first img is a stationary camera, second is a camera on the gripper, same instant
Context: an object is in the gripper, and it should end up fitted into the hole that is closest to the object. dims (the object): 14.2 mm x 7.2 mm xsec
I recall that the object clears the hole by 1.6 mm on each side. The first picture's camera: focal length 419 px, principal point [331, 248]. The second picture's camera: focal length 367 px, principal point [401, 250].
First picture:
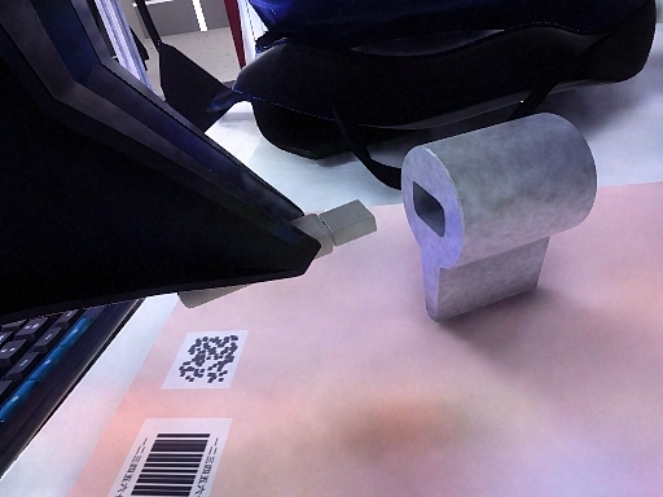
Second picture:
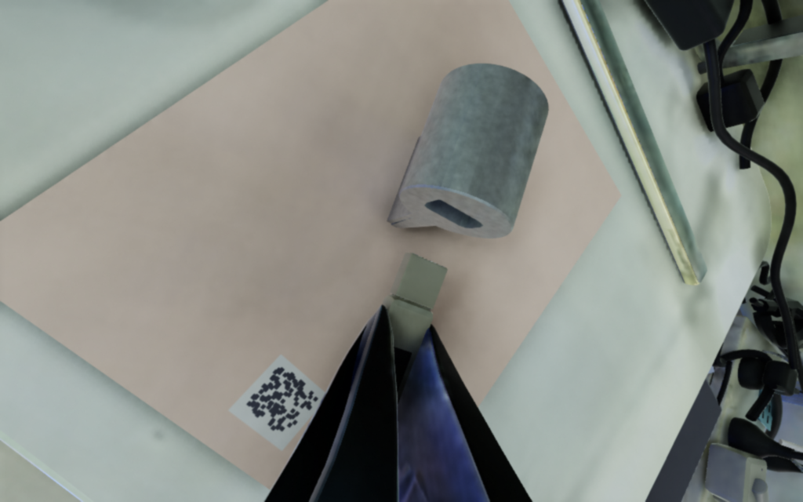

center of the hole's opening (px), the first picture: [428, 209]
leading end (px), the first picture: [367, 214]
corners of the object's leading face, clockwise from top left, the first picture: [358, 198], [375, 216], [378, 231], [361, 212]
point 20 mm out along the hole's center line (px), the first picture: [358, 230]
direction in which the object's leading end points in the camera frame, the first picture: [0.92, -0.37, 0.14]
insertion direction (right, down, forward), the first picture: [0.94, -0.29, 0.17]
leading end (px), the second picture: [426, 260]
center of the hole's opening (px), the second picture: [453, 215]
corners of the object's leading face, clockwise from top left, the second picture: [404, 251], [411, 252], [448, 268], [440, 267]
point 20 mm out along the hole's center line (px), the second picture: [431, 280]
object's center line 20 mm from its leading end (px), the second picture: [400, 329]
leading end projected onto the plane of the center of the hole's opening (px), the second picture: [444, 208]
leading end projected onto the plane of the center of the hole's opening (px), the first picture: [420, 198]
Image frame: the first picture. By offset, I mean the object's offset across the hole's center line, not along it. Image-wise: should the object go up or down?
Down
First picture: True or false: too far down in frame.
False
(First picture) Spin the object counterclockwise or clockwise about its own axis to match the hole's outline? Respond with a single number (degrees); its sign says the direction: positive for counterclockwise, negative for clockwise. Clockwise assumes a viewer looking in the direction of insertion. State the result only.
-2
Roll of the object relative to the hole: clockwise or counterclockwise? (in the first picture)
counterclockwise
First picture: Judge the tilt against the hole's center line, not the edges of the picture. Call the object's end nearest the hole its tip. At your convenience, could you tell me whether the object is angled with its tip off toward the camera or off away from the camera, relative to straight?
Toward
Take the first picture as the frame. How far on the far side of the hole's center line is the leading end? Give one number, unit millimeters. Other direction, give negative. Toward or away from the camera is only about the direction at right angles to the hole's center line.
3
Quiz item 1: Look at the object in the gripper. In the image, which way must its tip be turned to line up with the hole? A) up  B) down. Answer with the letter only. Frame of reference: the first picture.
B
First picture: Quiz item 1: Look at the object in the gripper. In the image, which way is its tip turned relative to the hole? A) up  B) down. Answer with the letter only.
A
